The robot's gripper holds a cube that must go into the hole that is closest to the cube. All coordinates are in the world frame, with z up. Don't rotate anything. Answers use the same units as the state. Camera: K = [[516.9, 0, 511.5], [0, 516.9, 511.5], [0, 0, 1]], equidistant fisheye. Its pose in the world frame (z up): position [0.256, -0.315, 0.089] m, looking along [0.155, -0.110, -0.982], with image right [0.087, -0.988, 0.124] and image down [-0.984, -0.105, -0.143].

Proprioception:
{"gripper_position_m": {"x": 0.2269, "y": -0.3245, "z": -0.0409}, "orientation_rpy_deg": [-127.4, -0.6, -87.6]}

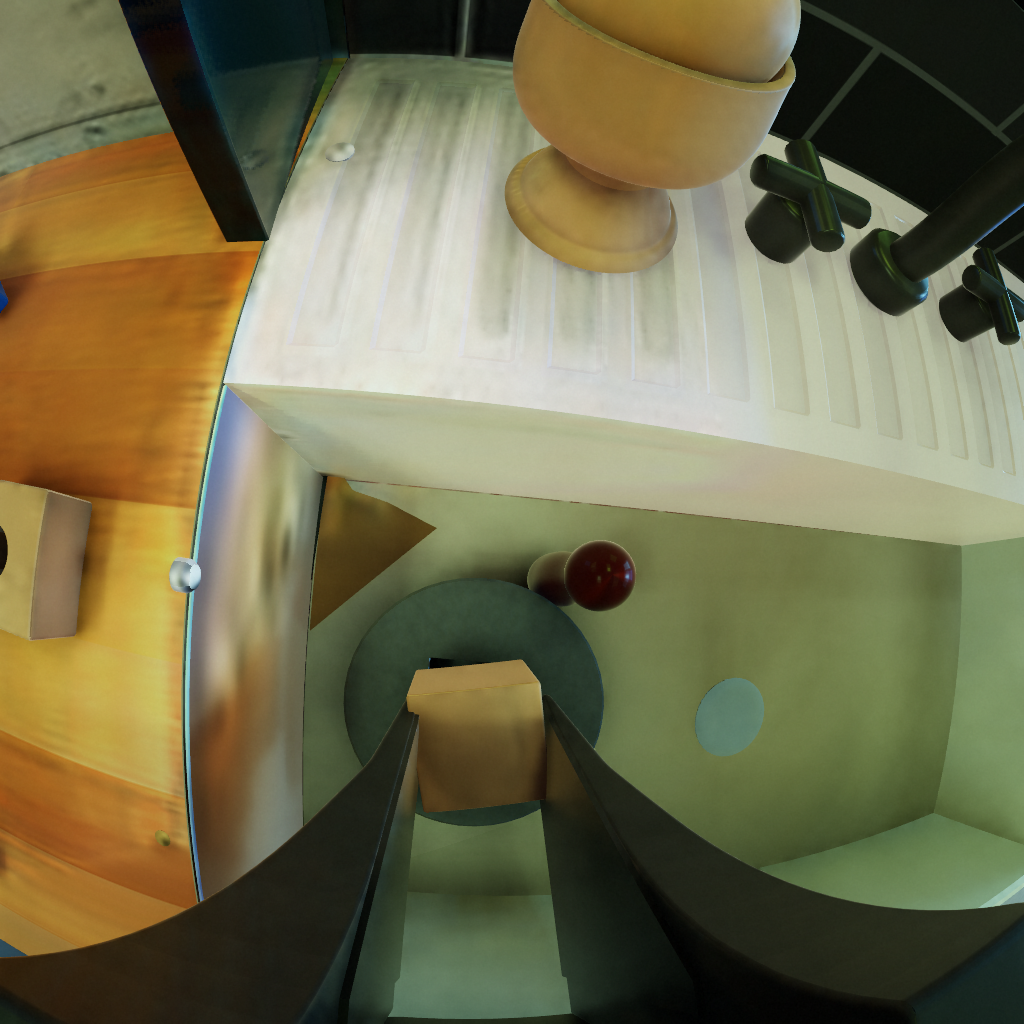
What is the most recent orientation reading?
[-127.4, -0.6, -87.6]
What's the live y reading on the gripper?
-0.3245 m
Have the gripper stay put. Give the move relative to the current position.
{"x": 0.0000, "y": 0.0000, "z": 0.0000}
